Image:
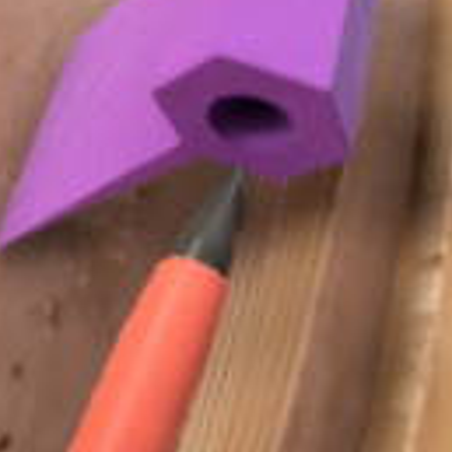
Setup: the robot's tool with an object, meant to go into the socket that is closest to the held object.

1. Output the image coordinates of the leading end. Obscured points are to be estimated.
(241,164)

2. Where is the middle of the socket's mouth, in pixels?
(251,124)

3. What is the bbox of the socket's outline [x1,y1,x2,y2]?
[206, 95, 296, 150]

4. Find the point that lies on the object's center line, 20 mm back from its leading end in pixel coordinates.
(172,329)

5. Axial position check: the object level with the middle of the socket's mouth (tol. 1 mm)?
No

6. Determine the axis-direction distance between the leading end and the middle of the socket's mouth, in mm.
5.3

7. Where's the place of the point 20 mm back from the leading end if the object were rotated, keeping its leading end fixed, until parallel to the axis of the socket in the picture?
(195,332)

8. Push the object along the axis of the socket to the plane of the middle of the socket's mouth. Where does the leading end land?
(252,126)

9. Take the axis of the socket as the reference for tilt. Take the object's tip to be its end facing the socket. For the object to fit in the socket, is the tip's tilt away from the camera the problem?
No

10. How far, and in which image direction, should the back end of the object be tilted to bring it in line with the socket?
6° to the right
